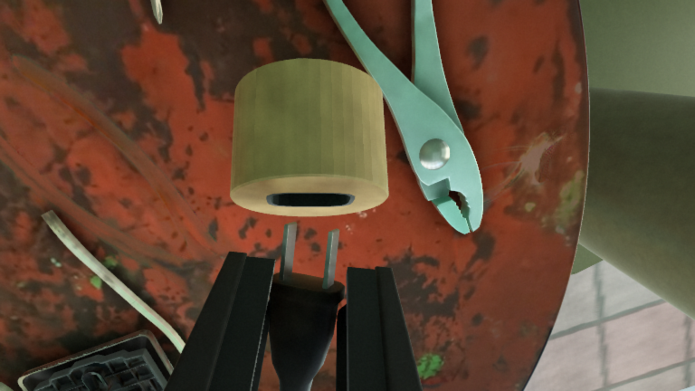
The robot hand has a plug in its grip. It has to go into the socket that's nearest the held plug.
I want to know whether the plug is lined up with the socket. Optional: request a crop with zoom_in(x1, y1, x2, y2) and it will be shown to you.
zoom_in(190, 91, 490, 391)
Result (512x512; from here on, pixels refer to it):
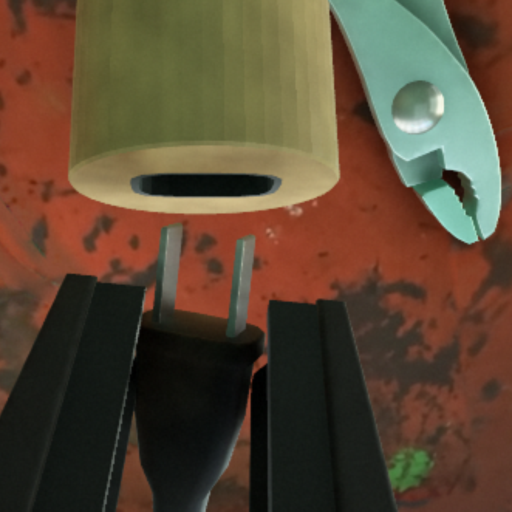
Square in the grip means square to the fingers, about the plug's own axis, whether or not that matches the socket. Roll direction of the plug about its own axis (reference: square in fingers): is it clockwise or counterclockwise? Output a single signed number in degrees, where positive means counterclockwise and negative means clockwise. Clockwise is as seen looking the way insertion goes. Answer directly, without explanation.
21
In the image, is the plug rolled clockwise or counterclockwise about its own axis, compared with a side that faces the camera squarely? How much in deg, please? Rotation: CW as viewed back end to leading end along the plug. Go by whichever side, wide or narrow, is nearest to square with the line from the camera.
counterclockwise, 20°
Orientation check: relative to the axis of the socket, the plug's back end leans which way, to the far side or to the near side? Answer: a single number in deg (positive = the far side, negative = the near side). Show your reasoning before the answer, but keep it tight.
If it were straight, the plug would be seen about 79° from end-on
It's seen about 99° from end-on
Its back end leans 99 - 79 = 20° to the far side, so its leading end points to the near side
=> 20
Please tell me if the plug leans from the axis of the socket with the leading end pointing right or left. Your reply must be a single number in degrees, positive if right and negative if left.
6
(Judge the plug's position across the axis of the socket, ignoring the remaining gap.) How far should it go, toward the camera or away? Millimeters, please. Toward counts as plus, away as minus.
-8.1 mm
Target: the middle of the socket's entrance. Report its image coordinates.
(206, 186)
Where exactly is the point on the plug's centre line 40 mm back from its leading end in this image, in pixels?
(184, 461)
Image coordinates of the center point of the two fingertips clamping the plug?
(201, 347)
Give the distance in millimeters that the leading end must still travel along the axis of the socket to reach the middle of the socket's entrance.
9.7 mm
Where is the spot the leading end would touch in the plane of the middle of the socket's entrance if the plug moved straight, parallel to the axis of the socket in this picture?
(208, 174)
